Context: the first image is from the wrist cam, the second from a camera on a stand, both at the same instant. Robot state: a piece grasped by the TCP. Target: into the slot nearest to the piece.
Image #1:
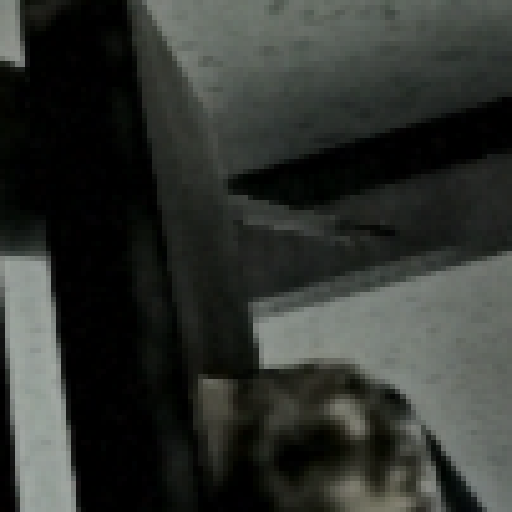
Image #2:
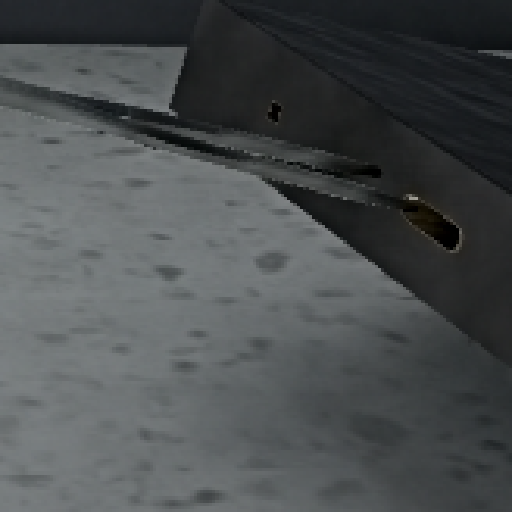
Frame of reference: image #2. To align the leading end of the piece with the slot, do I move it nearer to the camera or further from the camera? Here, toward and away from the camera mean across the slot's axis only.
Nearer
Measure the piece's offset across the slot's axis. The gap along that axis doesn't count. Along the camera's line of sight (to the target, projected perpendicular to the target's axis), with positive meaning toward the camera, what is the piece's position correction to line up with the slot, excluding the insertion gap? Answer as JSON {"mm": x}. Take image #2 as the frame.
{"mm": 2.0}
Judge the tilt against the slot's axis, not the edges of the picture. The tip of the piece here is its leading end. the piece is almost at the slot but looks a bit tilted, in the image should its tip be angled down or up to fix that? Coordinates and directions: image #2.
its tip should be angled up.
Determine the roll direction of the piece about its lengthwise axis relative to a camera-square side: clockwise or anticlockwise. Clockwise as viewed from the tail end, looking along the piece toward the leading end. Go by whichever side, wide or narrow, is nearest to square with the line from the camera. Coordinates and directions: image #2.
Clockwise
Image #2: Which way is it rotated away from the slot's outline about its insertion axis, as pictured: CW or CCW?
CW
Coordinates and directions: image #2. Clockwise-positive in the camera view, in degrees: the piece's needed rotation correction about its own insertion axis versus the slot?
-6°
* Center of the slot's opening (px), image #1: [357, 232]
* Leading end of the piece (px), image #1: [373, 236]
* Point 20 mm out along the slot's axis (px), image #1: [338, 220]
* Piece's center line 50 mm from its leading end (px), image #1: [325, 226]
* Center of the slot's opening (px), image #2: [430, 222]
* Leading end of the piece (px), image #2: [396, 190]
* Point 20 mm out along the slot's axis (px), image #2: [207, 182]
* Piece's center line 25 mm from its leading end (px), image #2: [121, 121]
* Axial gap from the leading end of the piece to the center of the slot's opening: 2.2 mm
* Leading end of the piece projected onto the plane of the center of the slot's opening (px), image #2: [420, 194]
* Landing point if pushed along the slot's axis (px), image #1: [375, 237]
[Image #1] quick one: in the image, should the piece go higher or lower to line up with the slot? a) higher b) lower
a
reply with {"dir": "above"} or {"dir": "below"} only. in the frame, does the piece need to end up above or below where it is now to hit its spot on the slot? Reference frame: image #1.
{"dir": "above"}
